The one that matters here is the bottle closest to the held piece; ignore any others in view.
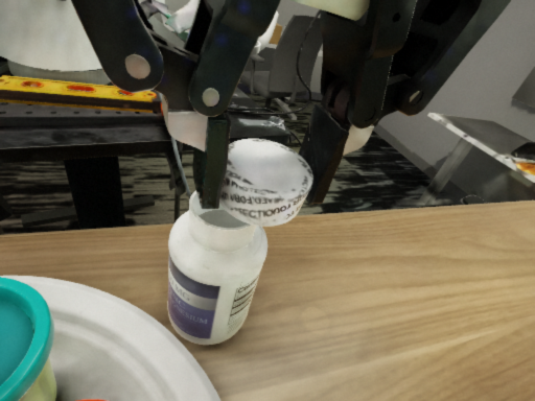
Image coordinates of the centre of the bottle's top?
(226, 204)
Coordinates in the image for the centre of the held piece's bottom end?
(258, 195)
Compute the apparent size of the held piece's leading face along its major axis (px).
86
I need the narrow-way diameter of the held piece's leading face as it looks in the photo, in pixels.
57
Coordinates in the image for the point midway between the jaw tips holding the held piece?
(258, 193)
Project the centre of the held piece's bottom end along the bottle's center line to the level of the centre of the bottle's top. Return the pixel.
(256, 201)
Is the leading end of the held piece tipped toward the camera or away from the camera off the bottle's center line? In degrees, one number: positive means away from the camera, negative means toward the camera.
5
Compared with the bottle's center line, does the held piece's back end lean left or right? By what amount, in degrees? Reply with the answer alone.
3° right
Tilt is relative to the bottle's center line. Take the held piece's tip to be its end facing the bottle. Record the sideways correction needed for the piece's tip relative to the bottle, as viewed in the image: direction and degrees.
Right, 3°
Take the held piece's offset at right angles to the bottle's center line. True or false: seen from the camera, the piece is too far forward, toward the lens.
False
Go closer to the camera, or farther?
Closer.
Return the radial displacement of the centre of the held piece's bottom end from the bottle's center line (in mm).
14
